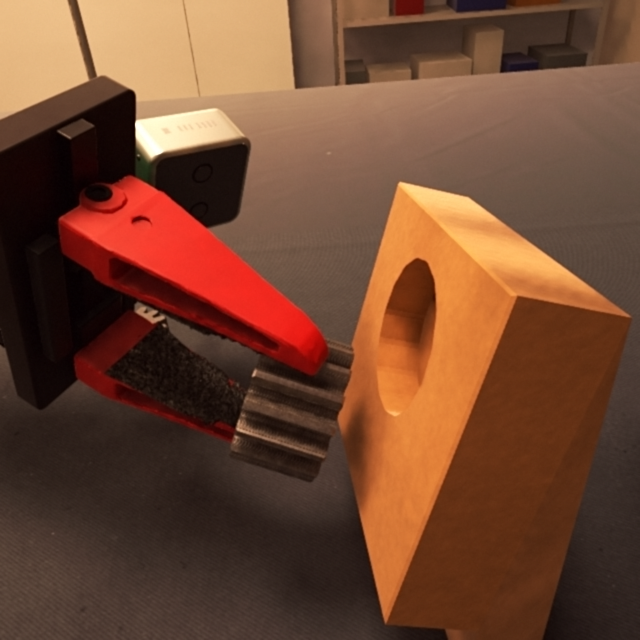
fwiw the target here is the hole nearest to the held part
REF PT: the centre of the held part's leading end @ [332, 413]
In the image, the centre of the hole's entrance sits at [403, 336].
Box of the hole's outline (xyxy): [377, 258, 436, 415]
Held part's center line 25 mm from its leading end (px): [253, 388]
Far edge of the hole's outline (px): [379, 337]
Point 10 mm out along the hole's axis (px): [368, 330]
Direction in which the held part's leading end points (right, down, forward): [0.95, 0.31, 0.03]
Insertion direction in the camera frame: [0.97, 0.17, 0.19]
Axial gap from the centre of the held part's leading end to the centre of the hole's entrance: 12 mm
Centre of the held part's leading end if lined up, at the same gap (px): [362, 329]
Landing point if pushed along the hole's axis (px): [370, 419]
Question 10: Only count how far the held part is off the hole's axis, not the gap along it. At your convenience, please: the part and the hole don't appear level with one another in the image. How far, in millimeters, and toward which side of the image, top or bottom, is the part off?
Toward the bottom, 25 mm
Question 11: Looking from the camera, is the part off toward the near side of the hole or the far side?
Far side
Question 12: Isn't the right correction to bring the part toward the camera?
Yes
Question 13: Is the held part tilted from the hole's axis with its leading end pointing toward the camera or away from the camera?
Toward
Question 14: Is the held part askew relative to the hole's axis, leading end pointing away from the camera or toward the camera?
Toward
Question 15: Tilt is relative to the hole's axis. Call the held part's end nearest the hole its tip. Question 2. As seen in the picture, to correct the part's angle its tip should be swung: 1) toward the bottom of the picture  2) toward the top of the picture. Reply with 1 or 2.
2
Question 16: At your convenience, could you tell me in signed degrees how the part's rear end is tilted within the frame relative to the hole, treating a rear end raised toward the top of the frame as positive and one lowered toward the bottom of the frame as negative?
+8.8°
